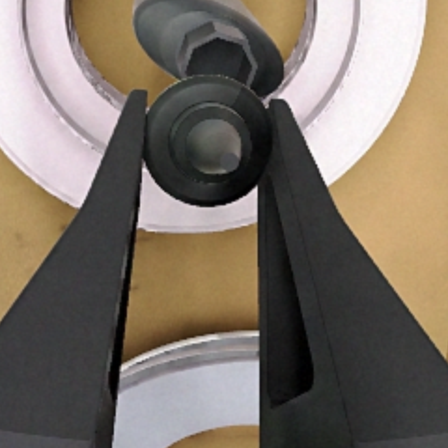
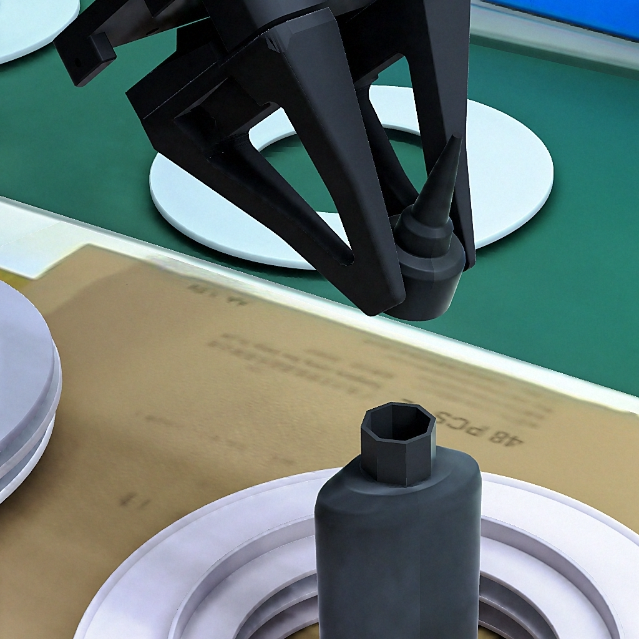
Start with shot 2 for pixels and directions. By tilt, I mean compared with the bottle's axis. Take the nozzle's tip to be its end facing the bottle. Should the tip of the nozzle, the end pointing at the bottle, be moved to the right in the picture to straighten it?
Yes
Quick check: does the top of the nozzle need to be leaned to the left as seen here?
Yes.
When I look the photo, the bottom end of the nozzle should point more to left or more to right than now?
right
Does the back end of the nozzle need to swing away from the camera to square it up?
Yes
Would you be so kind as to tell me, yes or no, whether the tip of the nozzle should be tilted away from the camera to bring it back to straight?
No
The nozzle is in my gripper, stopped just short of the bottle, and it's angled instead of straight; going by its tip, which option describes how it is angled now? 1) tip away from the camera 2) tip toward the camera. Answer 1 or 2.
1
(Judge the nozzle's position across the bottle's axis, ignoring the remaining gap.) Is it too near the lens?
No
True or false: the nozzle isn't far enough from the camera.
False
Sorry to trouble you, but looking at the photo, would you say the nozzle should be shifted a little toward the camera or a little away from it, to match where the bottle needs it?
toward
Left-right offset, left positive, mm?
-2 mm
